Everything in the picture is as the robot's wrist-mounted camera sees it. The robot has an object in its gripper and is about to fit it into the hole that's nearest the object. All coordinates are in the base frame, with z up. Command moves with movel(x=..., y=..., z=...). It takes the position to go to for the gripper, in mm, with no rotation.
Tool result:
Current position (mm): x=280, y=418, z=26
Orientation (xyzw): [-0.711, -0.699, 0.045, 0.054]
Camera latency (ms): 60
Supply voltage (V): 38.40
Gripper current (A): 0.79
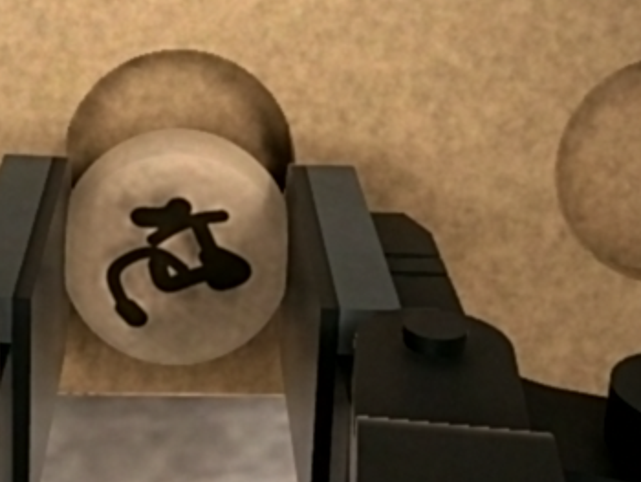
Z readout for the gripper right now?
26
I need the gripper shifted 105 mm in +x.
movel(x=385, y=418, z=26)
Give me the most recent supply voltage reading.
38.40 V
